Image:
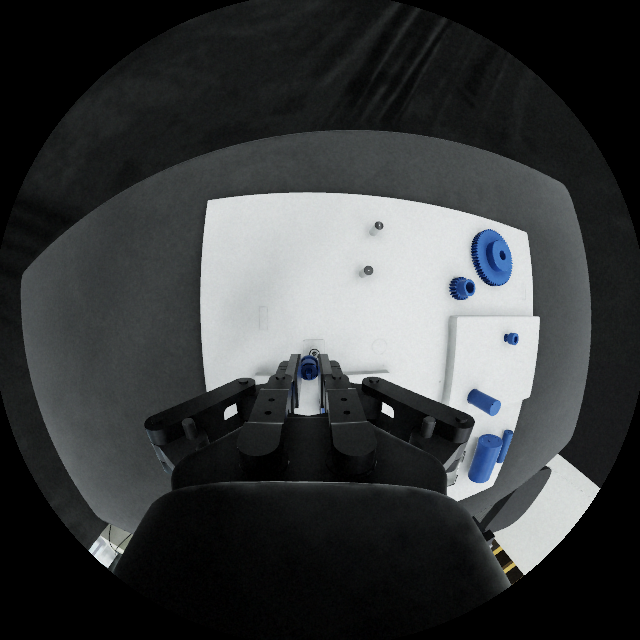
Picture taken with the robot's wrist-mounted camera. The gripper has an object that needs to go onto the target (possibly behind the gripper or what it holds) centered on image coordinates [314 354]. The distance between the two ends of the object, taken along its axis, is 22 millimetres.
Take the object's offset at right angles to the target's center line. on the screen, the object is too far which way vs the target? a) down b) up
a
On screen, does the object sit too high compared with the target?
No
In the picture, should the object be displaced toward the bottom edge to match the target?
No
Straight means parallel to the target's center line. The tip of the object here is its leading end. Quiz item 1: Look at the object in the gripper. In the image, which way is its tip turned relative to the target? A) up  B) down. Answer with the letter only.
A
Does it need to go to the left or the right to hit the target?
right
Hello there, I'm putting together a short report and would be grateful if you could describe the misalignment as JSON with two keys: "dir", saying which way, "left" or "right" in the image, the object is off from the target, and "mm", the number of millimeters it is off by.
{"dir": "left", "mm": 4.2}
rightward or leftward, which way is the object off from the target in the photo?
leftward
